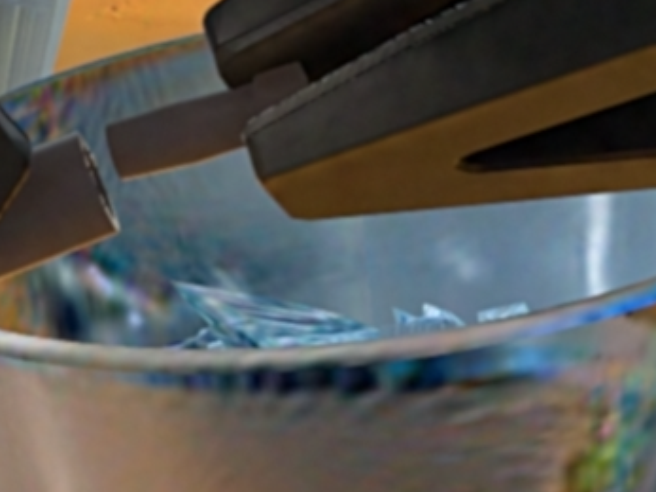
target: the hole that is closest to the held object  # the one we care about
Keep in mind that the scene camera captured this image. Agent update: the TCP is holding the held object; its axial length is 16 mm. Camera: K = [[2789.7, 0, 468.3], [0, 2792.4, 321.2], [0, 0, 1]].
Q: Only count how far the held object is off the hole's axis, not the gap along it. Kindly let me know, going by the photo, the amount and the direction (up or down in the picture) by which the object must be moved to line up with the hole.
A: Down, 1.7 mm

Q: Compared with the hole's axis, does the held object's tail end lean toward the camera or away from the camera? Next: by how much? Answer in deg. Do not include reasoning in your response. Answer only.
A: toward, 3°

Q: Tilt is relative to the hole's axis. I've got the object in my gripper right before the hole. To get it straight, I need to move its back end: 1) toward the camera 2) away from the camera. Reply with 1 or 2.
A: 2

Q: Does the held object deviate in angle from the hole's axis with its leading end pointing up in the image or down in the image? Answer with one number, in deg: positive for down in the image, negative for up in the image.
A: -5

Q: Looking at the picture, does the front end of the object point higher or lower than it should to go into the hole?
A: higher

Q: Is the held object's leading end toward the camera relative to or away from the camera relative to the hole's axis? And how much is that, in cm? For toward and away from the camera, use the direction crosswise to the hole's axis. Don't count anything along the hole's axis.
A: away, 0.06 cm
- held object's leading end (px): x=113, y=152
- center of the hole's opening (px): x=97, y=181
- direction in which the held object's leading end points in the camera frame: [-0.96, 0.27, 0.04]
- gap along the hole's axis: 0.19 cm
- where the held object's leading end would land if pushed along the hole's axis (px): x=90, y=161
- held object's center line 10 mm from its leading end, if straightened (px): x=233, y=107
